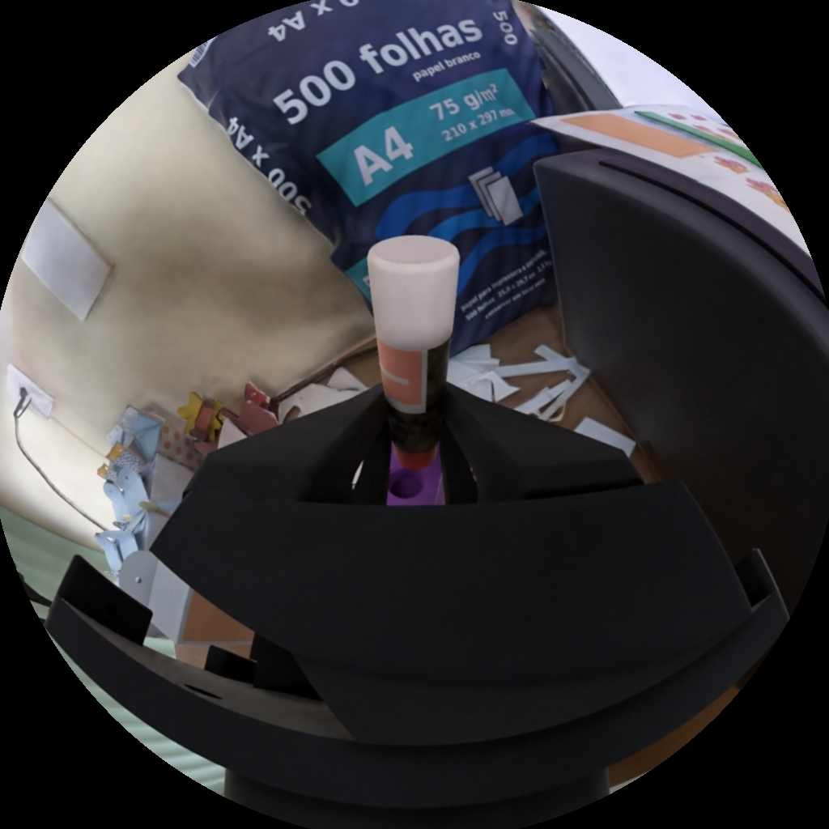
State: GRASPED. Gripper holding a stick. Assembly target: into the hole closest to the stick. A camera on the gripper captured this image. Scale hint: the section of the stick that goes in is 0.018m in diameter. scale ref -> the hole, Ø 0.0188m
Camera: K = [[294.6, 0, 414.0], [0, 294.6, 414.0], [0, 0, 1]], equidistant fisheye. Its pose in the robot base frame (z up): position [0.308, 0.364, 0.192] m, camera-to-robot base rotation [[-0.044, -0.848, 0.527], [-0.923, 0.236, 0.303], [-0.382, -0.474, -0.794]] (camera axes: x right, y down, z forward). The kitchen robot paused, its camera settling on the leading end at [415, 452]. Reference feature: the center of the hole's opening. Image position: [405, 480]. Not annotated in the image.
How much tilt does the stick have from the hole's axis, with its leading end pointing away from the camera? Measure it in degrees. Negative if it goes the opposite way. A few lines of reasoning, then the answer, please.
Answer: If it were straight, the stick would be seen about 25° from end-on
It's seen about 28° from end-on
Its rear end leans 28 - 25 = 3° farther from the camera, so its leading end points closer to the camera
Answer: -3
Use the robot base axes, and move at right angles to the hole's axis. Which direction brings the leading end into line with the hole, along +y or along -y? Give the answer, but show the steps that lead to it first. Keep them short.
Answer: Move right ≈ -5.7 mm, along [0.04, -0.93, -0.37]
Move farther from the camera ≈ -1.8 mm, along [1.00, 0.04, 0.02]
y: -5.7 × -0.93 + -1.8 × 0.04 = 5.2 mm
Answer: +y
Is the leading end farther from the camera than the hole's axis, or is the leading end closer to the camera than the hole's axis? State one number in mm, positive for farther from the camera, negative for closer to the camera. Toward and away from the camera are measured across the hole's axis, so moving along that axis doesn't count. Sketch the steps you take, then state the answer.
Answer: Leading end at [415, 452], hole at [405, 480]
Gap along the axis ≈ 28.2 mm
Pushed straight in, it lands at [416, 475]
Its miss has a component of 3.4 px farther from the camera
Scale that way ≈ 1.92 px/mm
Offset = 3.4 / 1.92 = 1.8 mm
Answer: 1.8
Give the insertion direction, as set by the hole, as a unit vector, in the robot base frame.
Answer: [0.00, 0.37, -0.93]
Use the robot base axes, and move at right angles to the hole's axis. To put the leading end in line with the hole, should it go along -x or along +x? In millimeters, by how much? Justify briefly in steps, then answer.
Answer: Move right ≈ -5.7 mm, along [0.04, -0.93, -0.37]
Move farther from the camera ≈ -1.8 mm, along [1.00, 0.04, 0.02]
x: -5.7 × 0.04 + -1.8 × 1.0 = -2.0 mm
Answer: -x, 2.0 mm
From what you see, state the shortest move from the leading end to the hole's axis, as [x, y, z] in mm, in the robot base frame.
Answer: [-2.0, 5.2, 2.0]
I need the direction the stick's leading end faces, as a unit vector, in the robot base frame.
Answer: [-0.07, 0.38, -0.92]
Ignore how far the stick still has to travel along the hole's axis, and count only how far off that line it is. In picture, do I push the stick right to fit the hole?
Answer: No
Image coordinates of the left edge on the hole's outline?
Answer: [385, 481]
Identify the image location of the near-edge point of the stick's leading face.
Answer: [417, 471]
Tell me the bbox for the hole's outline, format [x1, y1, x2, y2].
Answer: [385, 462, 424, 498]
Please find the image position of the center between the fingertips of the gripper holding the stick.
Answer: [414, 396]
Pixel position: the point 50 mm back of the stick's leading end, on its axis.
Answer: [414, 361]
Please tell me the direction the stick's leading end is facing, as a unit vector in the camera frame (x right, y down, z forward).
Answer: [0.01, 0.58, 0.81]
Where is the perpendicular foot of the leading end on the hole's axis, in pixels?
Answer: [401, 457]
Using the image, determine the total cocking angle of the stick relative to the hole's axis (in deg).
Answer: 4°
